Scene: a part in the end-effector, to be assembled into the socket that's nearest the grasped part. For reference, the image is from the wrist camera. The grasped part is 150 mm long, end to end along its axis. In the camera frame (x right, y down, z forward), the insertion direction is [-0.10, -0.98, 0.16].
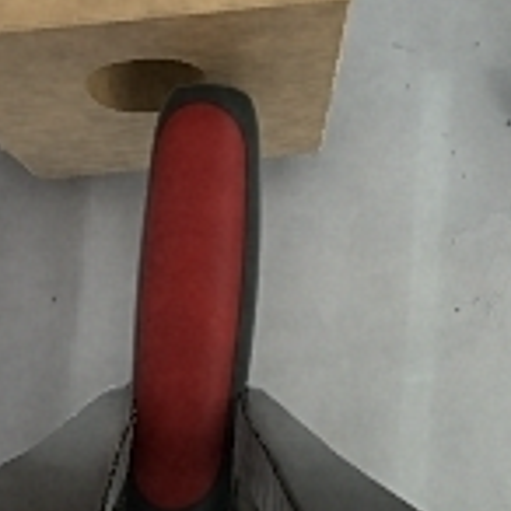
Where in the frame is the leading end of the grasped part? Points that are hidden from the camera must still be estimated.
(212, 90)
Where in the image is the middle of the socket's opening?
(149, 88)
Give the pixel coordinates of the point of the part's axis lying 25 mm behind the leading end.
(198, 241)
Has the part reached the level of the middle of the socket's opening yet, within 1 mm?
yes
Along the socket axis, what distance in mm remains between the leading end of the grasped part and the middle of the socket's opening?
0.9 mm
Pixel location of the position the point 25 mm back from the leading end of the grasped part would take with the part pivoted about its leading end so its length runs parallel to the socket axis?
(227, 241)
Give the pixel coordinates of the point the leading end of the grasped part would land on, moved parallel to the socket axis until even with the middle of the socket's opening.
(212, 84)
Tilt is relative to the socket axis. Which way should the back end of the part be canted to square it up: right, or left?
It should be canted right.
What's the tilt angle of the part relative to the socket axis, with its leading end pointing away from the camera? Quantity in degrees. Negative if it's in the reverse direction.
0
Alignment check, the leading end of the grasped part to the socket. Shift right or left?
left
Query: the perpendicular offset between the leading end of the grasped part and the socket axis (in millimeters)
10.1
